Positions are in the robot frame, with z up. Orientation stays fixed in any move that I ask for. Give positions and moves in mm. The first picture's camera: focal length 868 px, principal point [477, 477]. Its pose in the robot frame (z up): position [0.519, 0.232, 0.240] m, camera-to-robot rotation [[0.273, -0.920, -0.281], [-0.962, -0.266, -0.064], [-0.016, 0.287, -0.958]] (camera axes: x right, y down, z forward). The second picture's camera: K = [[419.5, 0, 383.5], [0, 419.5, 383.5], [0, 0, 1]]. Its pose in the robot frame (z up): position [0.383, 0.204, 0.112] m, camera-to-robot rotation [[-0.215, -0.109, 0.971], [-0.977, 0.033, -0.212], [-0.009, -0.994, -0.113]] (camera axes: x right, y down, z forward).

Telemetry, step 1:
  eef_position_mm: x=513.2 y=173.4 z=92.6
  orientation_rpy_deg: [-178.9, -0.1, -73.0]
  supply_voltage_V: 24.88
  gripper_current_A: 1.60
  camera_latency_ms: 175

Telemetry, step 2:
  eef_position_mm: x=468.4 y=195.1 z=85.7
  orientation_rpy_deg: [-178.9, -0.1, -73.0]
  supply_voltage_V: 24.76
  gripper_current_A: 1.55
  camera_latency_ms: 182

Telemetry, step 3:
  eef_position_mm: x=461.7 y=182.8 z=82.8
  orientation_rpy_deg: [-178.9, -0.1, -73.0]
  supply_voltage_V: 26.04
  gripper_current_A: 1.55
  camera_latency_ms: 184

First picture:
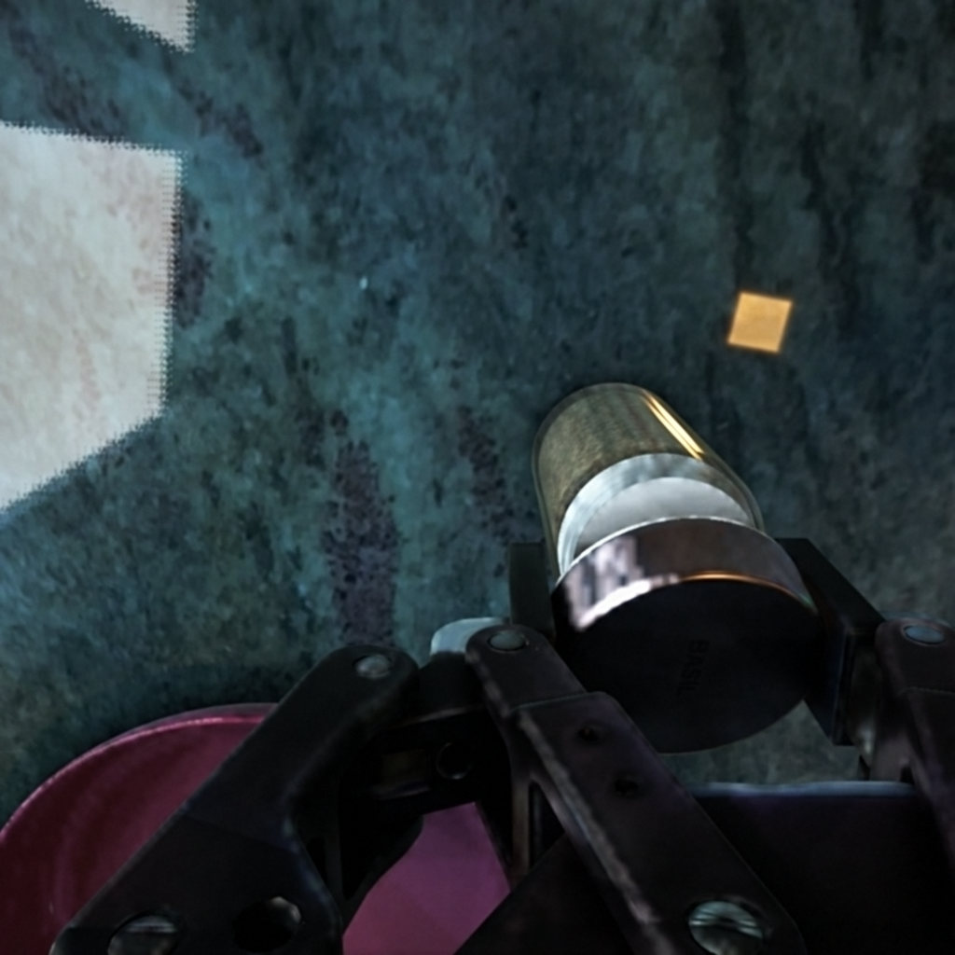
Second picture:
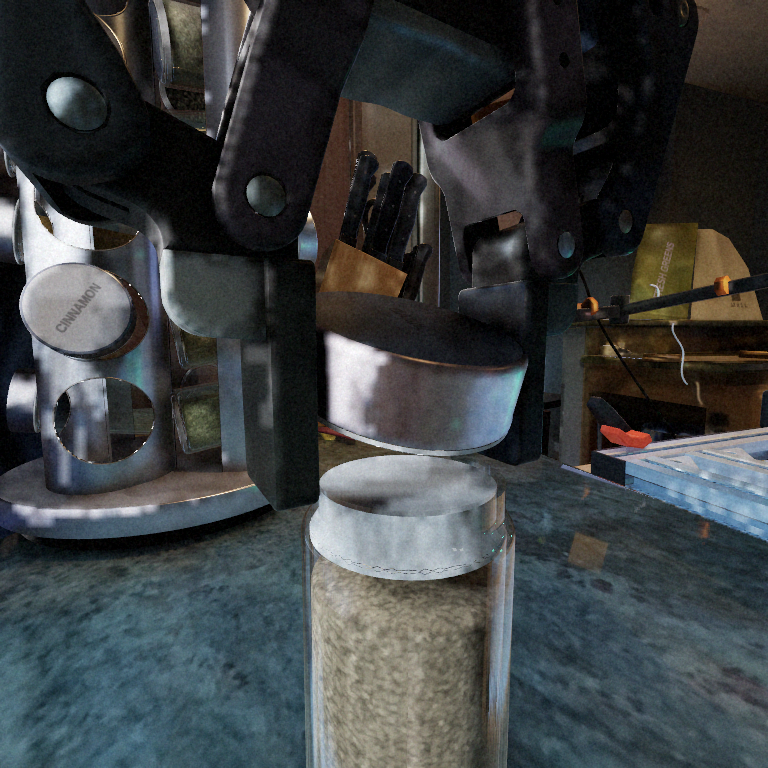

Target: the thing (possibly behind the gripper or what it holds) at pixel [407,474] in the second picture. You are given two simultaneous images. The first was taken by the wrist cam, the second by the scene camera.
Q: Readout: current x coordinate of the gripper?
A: 461.7
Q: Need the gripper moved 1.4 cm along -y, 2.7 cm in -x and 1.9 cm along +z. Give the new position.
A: x=434.7 y=168.8 z=101.8
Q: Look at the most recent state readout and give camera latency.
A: 184 ms
